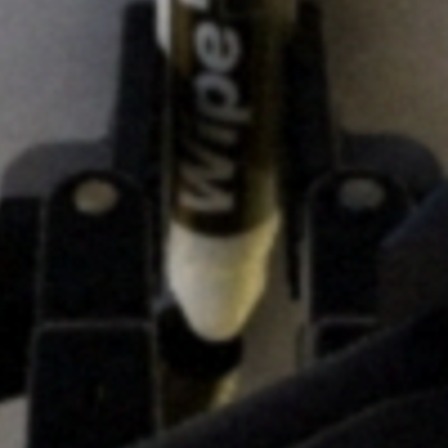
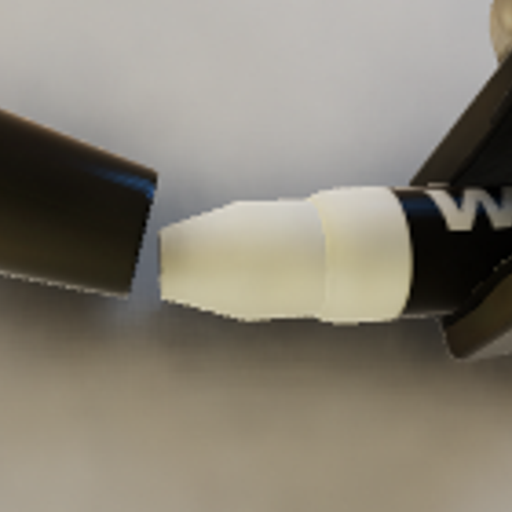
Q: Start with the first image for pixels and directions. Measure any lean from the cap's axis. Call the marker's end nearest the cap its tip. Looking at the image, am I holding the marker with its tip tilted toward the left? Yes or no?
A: No
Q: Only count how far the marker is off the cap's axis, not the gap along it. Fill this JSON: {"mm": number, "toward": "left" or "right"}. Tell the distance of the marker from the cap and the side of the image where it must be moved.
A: {"mm": 1.3, "toward": "left"}
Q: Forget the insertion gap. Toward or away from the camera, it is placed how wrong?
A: Too far away from the camera
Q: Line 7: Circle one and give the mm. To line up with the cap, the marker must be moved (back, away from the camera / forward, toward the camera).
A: Forward, toward the camera, 2.7 mm
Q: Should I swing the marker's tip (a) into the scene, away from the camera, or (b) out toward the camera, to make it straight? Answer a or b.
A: b
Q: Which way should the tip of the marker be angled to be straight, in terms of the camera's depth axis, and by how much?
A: Toward the camera, 9.9°
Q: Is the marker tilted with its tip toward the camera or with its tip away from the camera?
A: It's tilted 9.9° with its tip away from the camera.
